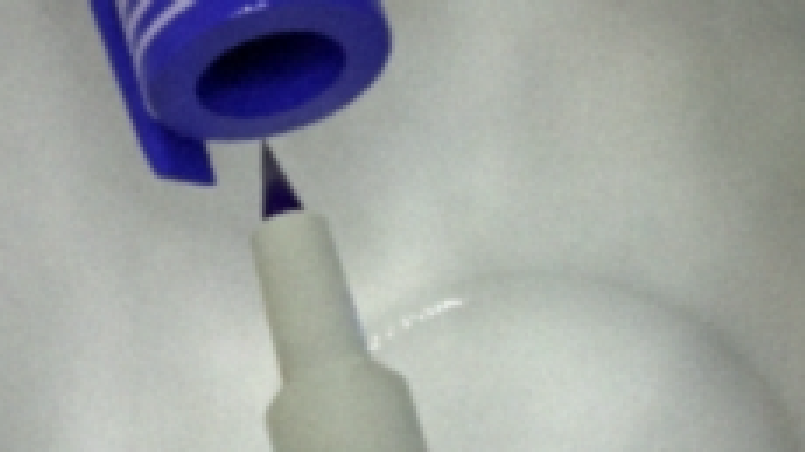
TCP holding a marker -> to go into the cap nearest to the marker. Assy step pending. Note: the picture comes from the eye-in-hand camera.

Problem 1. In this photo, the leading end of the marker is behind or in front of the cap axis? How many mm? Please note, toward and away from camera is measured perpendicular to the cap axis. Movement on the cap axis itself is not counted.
1.9 mm in front

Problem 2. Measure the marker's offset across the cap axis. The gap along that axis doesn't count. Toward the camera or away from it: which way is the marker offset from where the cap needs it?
Toward

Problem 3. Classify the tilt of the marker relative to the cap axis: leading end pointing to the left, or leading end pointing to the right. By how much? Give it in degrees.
1.1 degrees right

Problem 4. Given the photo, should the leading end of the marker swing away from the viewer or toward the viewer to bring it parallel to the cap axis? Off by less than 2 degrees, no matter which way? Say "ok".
toward

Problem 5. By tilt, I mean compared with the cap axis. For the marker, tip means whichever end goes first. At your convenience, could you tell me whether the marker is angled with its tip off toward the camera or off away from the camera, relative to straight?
Away
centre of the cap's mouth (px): [271, 75]
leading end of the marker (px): [261, 132]
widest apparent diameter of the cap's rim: 154 px
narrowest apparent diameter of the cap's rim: 78 px
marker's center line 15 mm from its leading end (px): [315, 324]
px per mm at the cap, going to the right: 14.1
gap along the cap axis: 4.7 mm
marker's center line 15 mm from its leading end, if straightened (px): [322, 332]
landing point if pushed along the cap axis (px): [242, 70]
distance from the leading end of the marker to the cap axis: 2.7 mm
